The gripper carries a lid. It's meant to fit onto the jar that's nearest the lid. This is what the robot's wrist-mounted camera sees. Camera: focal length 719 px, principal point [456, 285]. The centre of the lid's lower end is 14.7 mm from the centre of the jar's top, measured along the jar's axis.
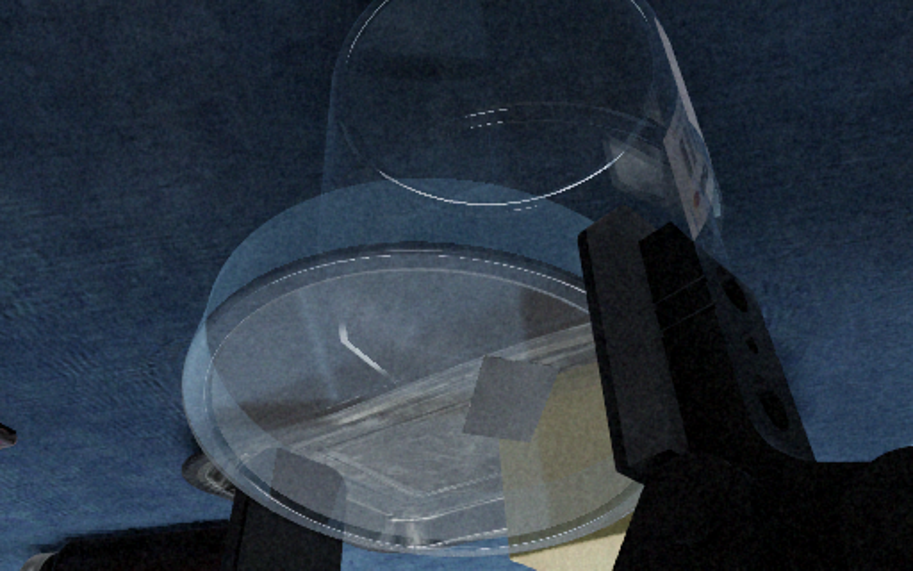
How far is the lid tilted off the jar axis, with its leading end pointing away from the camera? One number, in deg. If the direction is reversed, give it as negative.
11
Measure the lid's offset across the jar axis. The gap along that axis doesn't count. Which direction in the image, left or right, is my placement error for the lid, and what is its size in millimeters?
Left, 16.8 mm
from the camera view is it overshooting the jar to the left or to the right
to the left
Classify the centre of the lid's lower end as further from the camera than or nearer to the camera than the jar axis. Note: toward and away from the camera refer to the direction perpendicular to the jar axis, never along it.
Nearer
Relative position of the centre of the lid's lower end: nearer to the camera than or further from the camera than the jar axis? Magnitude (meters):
0.0059 m nearer
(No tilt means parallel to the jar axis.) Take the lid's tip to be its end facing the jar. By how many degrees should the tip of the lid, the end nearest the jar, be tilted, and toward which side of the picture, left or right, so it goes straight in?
5° to the left
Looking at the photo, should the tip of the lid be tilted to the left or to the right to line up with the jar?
To the left.
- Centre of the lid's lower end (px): [440, 370]
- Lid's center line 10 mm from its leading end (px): [436, 415]
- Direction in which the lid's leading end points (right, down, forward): [0.05, -0.68, 0.73]
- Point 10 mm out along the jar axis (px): [530, 356]
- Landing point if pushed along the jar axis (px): [438, 303]
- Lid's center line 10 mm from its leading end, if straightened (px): [442, 421]
